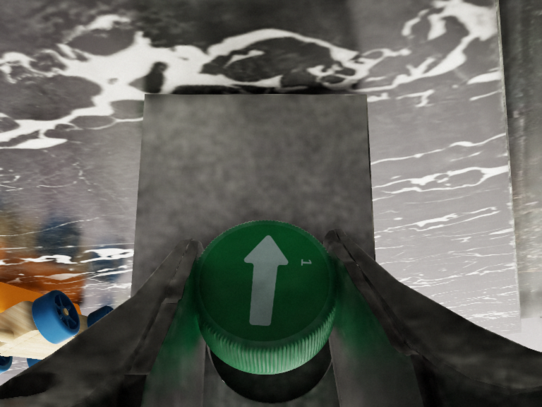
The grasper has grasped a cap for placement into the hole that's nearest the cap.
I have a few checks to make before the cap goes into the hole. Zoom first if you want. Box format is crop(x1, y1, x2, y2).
crop(100, 147, 360, 407)
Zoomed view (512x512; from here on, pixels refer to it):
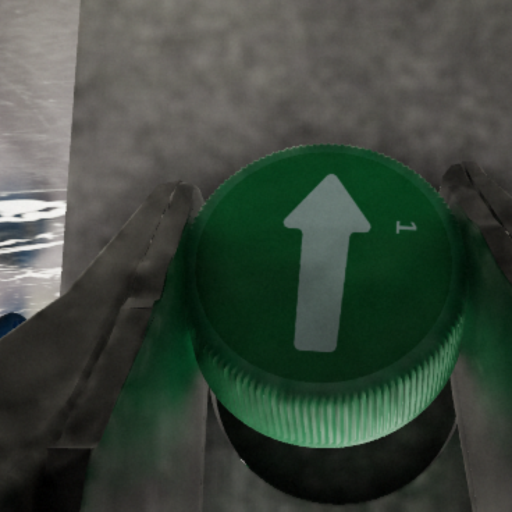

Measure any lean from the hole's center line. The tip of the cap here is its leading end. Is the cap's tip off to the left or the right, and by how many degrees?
The right, 2°

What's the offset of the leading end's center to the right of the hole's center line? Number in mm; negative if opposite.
-1.3

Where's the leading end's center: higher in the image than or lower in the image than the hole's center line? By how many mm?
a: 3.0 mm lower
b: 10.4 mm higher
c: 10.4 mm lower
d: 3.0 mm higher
d

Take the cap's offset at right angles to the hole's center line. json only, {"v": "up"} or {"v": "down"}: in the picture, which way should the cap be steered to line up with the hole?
{"v": "down"}

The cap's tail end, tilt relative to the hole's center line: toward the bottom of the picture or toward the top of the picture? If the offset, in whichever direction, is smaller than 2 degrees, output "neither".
up

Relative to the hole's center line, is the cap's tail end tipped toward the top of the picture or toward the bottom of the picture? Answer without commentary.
up

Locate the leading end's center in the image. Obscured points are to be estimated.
(327, 315)

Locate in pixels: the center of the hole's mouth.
(338, 369)

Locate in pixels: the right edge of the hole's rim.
(467, 369)

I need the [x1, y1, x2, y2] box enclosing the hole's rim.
[209, 242, 467, 504]

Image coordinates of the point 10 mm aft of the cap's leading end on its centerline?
(324, 274)

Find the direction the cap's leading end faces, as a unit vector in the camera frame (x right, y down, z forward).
[0.02, 0.56, 0.83]

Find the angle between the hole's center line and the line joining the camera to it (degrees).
7 degrees

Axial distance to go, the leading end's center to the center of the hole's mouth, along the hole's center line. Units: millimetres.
Unclear from nearly end-on: probably 11 to 28 mm. A side view would help.

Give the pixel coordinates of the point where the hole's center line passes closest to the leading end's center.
(339, 343)

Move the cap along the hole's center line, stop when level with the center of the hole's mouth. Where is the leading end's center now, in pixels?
(327, 345)

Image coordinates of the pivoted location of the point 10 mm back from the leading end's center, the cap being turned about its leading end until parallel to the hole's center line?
(327, 299)
